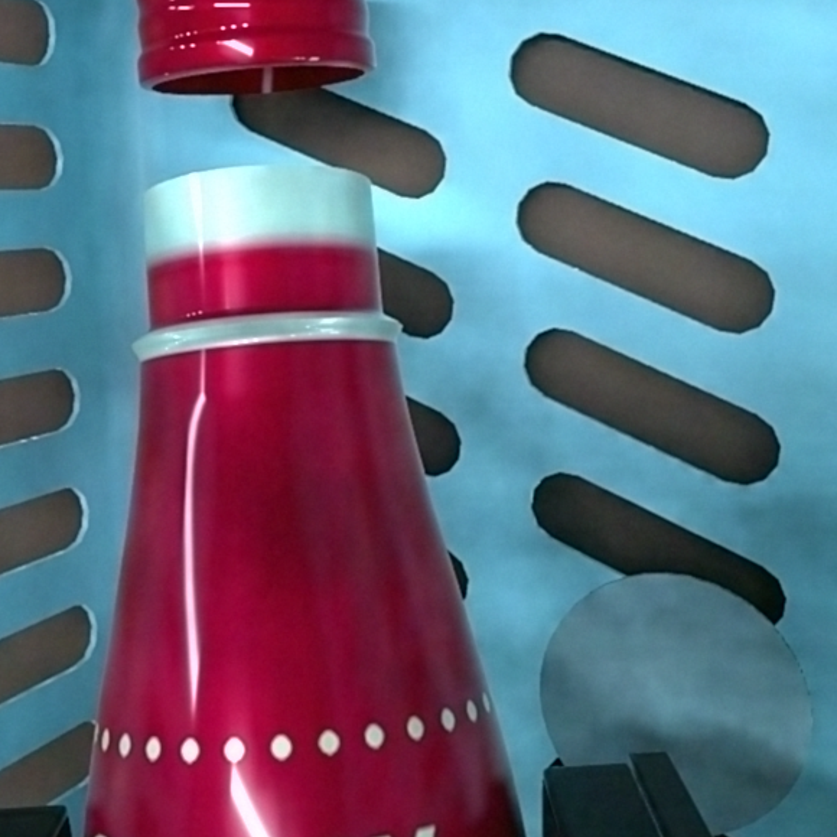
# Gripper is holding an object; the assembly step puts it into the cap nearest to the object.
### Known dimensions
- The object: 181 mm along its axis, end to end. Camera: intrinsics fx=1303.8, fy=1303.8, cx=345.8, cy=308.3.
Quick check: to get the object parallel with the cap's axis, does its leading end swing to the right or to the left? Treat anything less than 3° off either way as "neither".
neither

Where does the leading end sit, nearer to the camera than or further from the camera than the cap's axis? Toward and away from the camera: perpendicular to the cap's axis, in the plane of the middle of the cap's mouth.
nearer

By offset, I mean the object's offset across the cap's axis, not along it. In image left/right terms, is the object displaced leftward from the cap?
Yes

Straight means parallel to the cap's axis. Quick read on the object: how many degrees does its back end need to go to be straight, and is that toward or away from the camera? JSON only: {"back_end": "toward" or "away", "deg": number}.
{"back_end": "away", "deg": 10.8}

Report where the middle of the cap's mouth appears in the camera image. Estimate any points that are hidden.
[258, 81]

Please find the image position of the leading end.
[257, 193]

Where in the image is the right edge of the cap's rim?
[365, 73]

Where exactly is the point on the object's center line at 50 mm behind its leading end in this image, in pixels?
[287, 599]

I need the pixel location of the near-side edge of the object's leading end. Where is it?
[254, 165]

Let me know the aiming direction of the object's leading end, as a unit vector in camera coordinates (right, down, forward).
[-0.08, -0.99, 0.13]

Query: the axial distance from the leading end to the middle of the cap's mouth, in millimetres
16 mm

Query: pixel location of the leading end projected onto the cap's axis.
[268, 196]

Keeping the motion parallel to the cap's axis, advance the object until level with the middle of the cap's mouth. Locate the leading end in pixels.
[246, 65]
